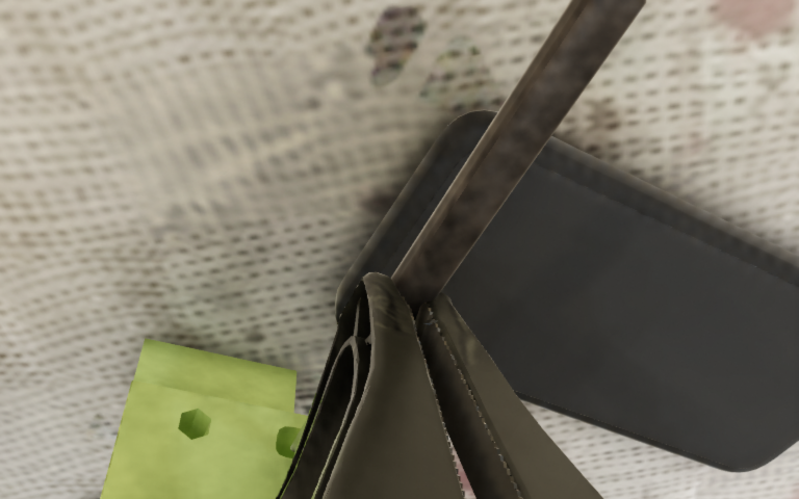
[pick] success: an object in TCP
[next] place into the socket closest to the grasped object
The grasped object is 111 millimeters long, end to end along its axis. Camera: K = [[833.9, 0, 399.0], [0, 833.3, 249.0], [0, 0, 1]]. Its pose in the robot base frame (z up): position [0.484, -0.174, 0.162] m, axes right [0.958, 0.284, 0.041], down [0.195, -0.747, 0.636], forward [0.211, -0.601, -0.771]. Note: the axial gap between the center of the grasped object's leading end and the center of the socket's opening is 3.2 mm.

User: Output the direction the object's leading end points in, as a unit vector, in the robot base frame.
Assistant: [-0.15, -0.99, -0.05]
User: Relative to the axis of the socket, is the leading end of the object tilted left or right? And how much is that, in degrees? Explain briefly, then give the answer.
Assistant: Leading end at (302,450)
50 mm back along its center line: (409,293)
If it were straight, that would be at (385,326)
The difference has a component of 25.9 px right
At about 5.81 px/mm, that's 25.9 / 5.81 = 4.5 mm
Its rear end leans asin(4.5 / 50) = 5° that way, so its leading end points left
Final answer: Left, 5°
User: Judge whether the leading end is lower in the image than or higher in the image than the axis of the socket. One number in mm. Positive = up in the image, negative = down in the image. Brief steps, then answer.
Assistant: Leading end at (302,450), socket at (296,443)
Gap along the axis ≈ 3.2 mm
Pushed straight in, it lands at (298,456)
Its miss has a component of 13.1 px down in the image
Scale that way ≈ 4.49 px/mm
Offset = 13.1 / 4.49 = 2.9 mm
Final answer: -2.9
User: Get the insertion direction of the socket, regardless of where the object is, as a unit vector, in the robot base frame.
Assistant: [-0.07, -0.97, -0.21]
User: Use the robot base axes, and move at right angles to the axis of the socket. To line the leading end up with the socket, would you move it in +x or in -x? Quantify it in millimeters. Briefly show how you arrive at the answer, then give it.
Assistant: Move right ≈ -0.8 mm, along [1.00, -0.06, -0.04]
Move down in the image ≈ -2.9 mm, along [0.02, -0.22, 0.98]
x: -0.8 × 1.0 + -2.9 × 0.02 = -0.9 mm
Final answer: -x, 0.9 mm
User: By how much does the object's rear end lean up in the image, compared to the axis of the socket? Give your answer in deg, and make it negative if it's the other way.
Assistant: 9
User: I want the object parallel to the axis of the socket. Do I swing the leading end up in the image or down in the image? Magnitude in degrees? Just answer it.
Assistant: Up, 9°
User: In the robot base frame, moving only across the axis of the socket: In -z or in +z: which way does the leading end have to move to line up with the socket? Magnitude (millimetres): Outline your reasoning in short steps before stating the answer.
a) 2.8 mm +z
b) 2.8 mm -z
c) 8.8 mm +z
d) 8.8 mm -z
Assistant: Move right ≈ -0.8 mm, along [1.00, -0.06, -0.04]
Move down in the image ≈ -2.9 mm, along [0.02, -0.22, 0.98]
z: -0.8 × -0.04 + -2.9 × 0.98 = -2.8 mm
Final answer: b
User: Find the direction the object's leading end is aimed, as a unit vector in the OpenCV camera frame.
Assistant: [-0.43, 0.68, 0.60]
